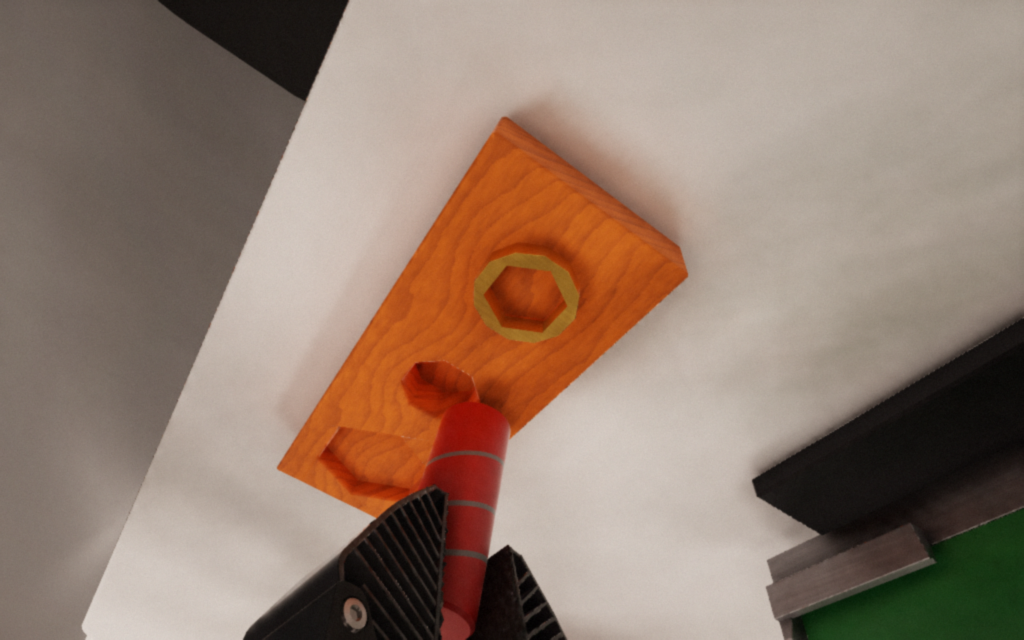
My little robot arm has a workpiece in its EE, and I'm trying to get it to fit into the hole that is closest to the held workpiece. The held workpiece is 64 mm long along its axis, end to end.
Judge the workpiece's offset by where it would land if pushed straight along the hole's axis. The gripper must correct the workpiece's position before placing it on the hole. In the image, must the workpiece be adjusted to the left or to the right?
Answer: To the left

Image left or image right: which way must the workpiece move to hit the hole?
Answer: Image left

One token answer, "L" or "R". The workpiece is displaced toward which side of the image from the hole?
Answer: R

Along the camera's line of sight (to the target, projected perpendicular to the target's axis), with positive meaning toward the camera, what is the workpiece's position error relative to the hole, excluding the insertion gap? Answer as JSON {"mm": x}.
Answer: {"mm": -2}

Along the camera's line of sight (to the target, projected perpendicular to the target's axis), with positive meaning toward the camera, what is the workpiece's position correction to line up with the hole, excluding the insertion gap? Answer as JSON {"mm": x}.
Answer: {"mm": 2}
